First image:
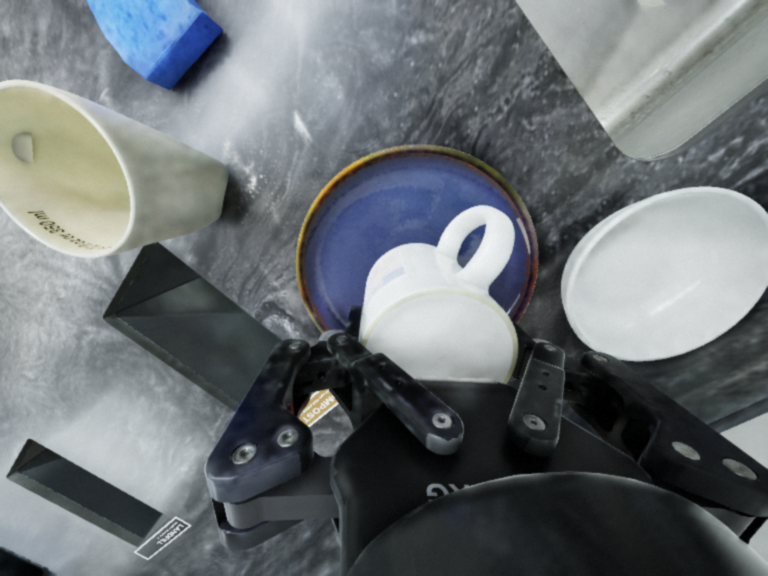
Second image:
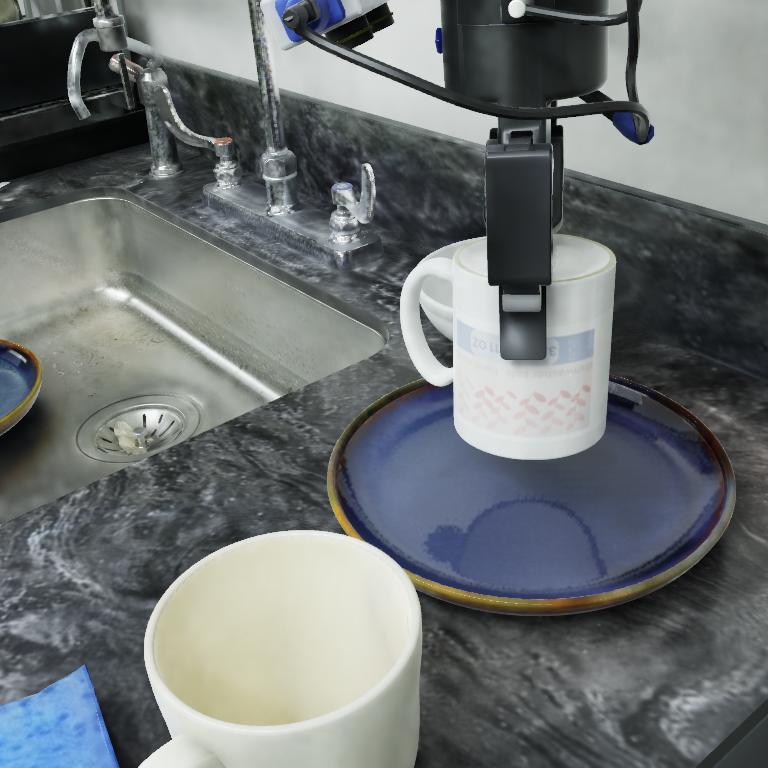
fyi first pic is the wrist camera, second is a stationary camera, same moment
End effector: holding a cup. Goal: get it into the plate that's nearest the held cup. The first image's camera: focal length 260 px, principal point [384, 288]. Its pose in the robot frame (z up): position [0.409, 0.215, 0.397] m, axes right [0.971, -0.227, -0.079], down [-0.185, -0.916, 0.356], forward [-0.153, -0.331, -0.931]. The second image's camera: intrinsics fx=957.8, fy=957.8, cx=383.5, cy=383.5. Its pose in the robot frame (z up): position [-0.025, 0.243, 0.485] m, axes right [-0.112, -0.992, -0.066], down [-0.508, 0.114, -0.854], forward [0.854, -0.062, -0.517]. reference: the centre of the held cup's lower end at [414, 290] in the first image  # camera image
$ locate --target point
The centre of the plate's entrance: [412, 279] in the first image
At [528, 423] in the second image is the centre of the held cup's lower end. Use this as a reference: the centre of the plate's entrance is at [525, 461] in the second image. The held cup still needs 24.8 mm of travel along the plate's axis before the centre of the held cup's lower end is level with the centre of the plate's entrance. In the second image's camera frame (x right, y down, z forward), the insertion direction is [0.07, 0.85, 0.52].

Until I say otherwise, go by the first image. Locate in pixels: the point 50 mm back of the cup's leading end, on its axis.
[423, 319]

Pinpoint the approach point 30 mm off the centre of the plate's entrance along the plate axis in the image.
[412, 291]

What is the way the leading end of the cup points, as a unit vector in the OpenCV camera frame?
[-0.02, -0.37, 0.93]

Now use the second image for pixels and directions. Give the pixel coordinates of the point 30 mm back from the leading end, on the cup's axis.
[530, 373]

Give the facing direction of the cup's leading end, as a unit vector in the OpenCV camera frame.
[0.04, 0.90, 0.43]

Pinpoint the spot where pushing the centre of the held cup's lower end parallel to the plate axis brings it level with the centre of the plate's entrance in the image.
[528, 460]

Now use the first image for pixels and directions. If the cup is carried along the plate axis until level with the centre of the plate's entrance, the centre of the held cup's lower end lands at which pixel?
[413, 280]

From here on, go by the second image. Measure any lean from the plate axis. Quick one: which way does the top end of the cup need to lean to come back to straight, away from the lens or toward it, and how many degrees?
Toward the lens, 6°

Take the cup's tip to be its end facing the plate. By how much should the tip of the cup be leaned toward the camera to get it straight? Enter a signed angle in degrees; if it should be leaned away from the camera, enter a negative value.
-6°

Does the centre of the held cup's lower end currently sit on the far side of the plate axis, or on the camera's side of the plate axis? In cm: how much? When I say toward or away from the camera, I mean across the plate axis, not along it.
Far side, 0.13 cm

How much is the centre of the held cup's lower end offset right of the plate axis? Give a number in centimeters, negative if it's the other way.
0.15

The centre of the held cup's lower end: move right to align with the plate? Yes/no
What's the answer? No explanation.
No

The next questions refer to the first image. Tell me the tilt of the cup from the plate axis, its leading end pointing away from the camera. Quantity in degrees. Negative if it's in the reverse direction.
-1

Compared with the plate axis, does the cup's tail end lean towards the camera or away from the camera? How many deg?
Away, 1°

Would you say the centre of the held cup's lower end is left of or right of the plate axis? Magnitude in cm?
Right, 0.11 cm
